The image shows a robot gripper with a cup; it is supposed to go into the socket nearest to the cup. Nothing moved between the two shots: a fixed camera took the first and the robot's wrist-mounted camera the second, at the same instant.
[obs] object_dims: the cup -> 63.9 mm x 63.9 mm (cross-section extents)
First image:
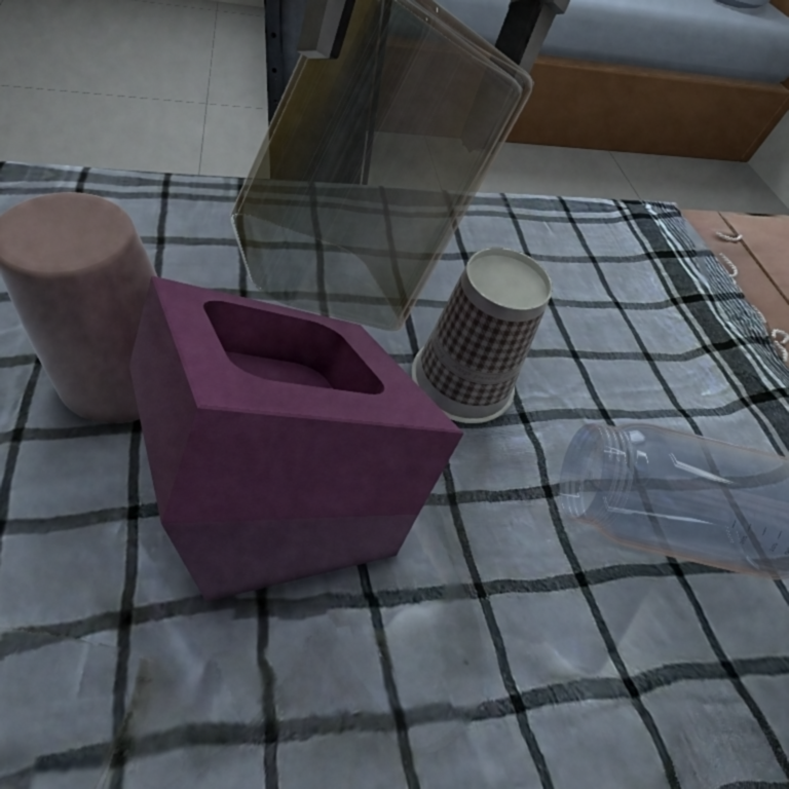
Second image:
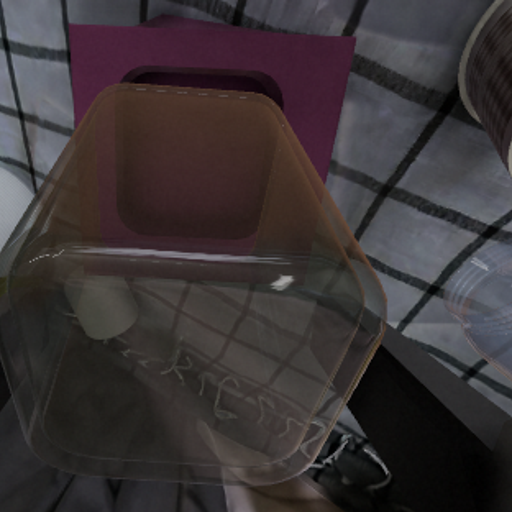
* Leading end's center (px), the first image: [317, 271]
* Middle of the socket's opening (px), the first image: [294, 345]
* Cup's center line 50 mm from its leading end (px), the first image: [377, 149]
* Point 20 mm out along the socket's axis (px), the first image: [310, 303]
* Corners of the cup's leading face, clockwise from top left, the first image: [224, 205], [360, 252], [411, 337], [253, 298]
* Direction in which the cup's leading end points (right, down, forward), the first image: [-0.49, 0.71, 0.50]
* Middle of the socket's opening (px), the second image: [195, 160]
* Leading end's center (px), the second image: [181, 188]
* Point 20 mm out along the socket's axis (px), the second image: [196, 166]
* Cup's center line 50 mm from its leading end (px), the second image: [179, 264]
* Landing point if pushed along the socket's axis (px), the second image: [181, 174]
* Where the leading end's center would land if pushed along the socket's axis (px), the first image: [287, 350]
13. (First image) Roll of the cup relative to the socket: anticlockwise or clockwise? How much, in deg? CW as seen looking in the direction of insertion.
Clockwise, 1°
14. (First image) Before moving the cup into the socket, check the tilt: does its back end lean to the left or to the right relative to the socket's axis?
Right
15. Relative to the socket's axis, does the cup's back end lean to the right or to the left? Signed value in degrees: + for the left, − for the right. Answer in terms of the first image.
-5
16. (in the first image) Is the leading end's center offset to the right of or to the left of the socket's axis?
Left
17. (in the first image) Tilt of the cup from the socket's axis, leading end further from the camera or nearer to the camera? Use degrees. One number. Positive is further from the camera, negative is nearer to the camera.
10
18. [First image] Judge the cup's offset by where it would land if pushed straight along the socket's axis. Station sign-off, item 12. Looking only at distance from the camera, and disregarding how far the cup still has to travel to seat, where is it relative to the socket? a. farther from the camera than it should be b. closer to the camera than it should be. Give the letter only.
b
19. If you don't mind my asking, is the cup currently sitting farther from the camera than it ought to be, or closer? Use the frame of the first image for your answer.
closer
